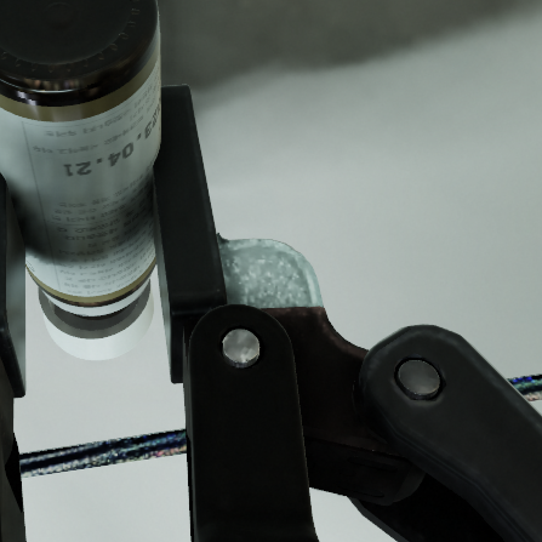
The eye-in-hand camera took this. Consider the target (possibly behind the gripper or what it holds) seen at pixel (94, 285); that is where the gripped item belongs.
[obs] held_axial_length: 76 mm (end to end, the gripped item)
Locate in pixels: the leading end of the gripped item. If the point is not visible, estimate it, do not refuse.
(96, 278)

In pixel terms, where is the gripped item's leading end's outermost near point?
(105, 320)

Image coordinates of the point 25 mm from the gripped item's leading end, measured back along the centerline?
(87, 213)

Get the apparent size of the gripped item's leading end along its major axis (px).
89

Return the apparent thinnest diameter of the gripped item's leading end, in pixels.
82

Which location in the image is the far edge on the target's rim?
(85, 245)

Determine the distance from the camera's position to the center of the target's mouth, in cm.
17.9 cm

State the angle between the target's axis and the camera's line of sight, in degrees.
28.5

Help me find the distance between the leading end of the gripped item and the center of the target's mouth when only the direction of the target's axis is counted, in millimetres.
5.5

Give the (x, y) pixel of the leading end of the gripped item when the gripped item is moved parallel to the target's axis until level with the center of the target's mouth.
(99, 292)

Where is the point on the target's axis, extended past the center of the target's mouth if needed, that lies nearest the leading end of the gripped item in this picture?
(91, 271)

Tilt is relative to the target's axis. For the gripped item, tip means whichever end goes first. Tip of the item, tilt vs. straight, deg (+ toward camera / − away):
-4.6°

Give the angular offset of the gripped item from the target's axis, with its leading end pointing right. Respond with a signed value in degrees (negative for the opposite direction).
-1.6

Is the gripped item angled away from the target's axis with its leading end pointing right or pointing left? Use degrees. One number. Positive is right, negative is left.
-1.6

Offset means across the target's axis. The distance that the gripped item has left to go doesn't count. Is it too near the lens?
Yes

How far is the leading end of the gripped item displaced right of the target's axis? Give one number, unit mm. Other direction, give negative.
0.7

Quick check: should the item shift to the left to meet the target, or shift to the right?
It should shift to the left.
